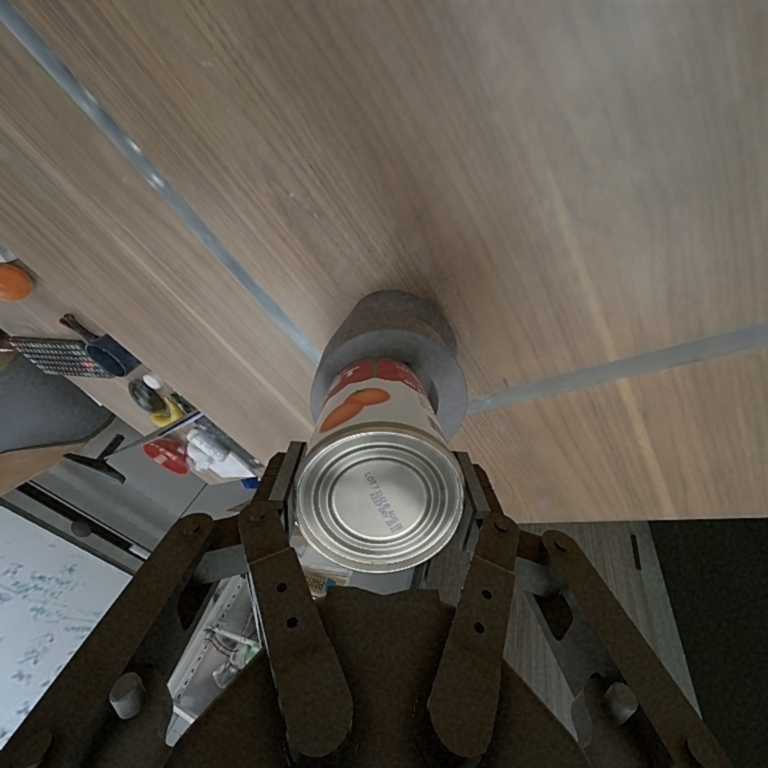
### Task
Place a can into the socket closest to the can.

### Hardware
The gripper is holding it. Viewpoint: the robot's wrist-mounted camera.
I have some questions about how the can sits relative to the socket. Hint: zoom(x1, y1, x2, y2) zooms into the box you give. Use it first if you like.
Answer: zoom(220, 290, 520, 590)
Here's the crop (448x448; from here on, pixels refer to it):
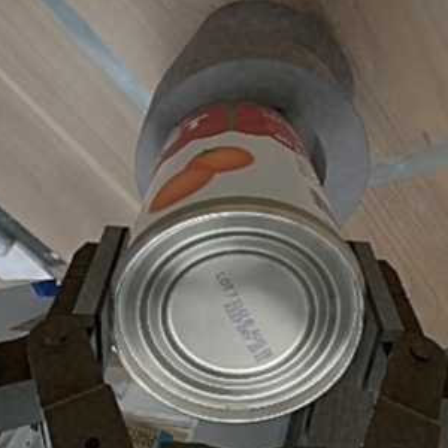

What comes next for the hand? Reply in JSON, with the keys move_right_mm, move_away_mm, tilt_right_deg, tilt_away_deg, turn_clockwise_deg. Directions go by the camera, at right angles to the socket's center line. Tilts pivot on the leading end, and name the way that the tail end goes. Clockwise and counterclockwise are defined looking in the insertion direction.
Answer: {"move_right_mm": 8.9, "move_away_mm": 5.2, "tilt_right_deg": 0, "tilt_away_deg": 7, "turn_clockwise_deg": 0}

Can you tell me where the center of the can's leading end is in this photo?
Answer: [233, 170]

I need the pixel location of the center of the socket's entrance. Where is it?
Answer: [253, 173]

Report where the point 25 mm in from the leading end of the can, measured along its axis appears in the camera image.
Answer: [234, 195]

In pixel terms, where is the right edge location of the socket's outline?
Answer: [327, 166]

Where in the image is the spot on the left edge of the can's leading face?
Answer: [159, 177]

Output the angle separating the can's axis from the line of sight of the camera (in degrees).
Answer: 23

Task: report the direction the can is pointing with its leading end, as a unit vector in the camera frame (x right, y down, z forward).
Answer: [-0.03, -0.33, 0.94]

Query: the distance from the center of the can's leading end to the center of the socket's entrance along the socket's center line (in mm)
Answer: 5.0

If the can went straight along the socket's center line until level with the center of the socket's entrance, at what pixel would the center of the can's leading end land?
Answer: [233, 165]

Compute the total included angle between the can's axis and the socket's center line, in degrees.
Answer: 7
